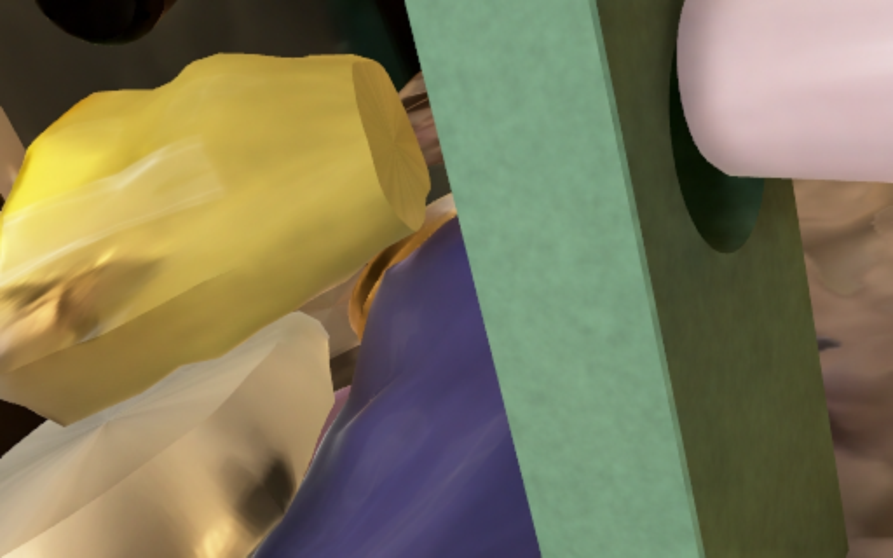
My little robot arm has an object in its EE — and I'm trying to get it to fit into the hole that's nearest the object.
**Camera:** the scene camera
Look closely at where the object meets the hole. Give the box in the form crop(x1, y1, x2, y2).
crop(443, 0, 893, 450)
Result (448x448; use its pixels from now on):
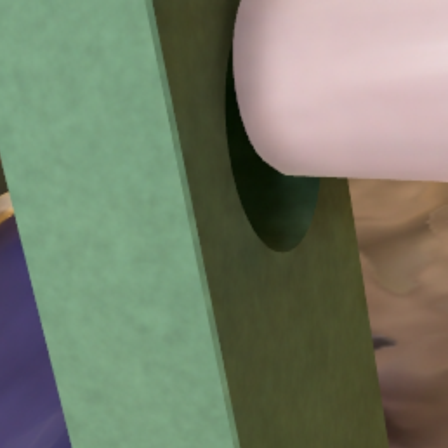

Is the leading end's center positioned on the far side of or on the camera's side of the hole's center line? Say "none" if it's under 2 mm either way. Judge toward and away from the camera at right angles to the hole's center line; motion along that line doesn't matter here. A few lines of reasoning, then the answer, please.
Leading end at (271, 73), hole at (277, 127)
Gap along the axis ≈ 0.3 mm
Pushed straight in, it lands at (269, 73)
Its miss has a component of 3.1 px towards the camera
Scale that way ≈ 2.52 px/mm
Offset = 3.1 / 2.52 = 1.2 mm
=> none

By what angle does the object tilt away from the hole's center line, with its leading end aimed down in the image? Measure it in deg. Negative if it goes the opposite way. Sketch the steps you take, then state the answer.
Leading end at (271, 73)
20 mm back along its center line: (411, 54)
If it were straight, that would be at (412, 52)
The difference has a component of 1.3 px down in the image
At about 7.43 px/mm, that's 1.3 / 7.43 = 0.2 mm
Its back end leans asin(0.2 / 20) = 1° that way, so its leading end points up in the image
=> -1

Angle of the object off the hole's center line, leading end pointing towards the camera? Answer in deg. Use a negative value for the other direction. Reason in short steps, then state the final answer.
If it were straight, the object would be seen about 69° from end-on
It's seen about 68° from end-on
Its back end leans 69 - 68 = 1° towards the camera, so its leading end points away from the camera
=> -1

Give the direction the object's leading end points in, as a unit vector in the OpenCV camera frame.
[-0.81, 0.02, 0.59]
